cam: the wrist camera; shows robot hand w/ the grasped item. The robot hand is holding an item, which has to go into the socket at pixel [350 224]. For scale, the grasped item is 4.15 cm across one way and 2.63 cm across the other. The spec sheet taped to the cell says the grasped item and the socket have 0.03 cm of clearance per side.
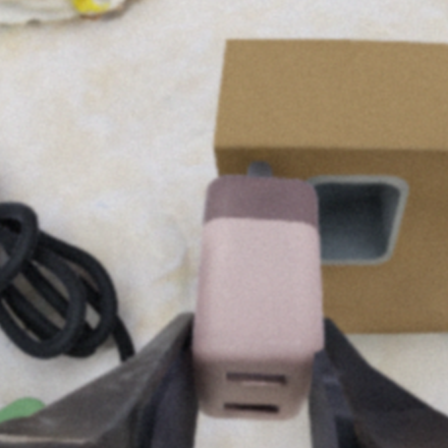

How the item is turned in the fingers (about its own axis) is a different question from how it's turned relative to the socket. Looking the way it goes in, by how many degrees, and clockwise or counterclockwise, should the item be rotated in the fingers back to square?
It should be rotated 5° counterclockwise back to square.

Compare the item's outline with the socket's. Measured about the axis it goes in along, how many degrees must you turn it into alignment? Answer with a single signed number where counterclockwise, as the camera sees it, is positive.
+7 degrees

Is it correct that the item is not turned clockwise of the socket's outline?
No

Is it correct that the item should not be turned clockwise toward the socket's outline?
Yes

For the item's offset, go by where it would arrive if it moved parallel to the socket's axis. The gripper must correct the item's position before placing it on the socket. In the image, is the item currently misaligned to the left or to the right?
To the left

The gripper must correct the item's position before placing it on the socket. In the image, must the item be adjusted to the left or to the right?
To the right

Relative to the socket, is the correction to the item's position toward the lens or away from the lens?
Away from the lens

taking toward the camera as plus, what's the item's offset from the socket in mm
+26 mm

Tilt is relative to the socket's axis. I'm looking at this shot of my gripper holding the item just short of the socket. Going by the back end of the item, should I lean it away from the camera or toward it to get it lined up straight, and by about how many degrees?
Away from the camera, 3°

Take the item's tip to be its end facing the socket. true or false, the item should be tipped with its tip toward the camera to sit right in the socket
true

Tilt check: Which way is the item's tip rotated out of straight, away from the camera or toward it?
The tip is rotated 3° away from the camera.
